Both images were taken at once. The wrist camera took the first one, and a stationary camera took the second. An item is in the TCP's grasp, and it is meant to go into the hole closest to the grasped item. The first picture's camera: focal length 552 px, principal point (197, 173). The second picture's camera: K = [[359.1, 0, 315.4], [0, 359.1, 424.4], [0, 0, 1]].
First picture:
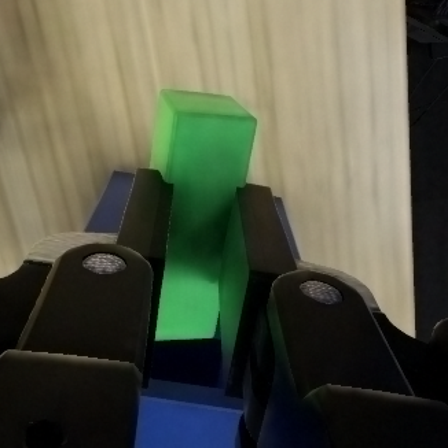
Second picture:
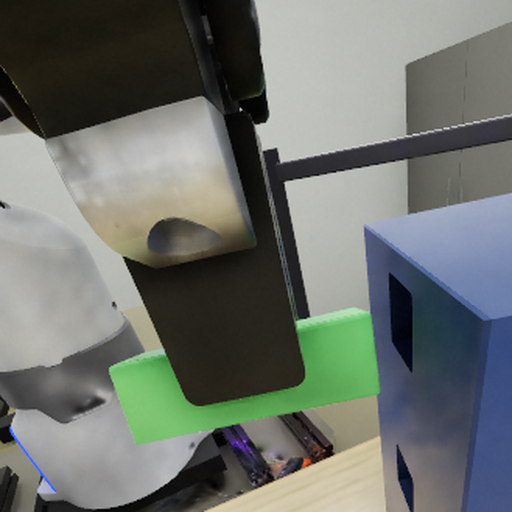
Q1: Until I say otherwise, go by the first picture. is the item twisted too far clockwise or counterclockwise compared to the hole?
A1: counterclockwise
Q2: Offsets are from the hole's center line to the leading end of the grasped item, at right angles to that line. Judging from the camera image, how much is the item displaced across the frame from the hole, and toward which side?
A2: 6 mm toward the left
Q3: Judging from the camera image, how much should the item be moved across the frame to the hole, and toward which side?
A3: 6 mm toward the right
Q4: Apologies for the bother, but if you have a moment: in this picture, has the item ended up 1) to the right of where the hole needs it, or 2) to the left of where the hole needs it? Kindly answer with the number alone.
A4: 2
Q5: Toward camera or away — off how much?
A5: 1 mm away from the camera.
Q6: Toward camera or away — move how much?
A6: 1 mm toward the camera.
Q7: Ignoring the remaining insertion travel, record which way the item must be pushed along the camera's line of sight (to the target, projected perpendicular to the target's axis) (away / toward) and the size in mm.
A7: Toward, 1 mm
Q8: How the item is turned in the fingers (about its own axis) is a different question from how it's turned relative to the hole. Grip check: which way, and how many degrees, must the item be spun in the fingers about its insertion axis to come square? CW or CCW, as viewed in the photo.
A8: CW 14°
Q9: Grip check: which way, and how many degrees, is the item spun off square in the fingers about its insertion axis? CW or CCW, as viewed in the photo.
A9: CCW 14°
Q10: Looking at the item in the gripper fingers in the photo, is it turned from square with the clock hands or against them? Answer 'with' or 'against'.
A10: against
